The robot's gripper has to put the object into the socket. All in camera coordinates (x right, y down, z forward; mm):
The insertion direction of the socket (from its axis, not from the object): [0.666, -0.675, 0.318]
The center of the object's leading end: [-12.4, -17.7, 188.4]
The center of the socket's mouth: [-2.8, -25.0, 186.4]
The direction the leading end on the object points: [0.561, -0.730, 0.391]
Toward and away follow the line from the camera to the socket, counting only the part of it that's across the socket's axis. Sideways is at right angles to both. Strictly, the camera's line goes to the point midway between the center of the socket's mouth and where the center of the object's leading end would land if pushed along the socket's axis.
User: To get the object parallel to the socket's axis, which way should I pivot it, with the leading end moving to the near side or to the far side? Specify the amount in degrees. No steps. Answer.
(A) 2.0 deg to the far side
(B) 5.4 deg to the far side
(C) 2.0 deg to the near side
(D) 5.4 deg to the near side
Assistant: D
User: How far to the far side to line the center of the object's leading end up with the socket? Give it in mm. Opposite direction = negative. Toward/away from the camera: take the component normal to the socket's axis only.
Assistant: -6
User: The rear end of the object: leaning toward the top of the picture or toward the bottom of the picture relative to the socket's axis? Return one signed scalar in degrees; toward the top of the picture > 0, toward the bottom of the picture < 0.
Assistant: -5.9
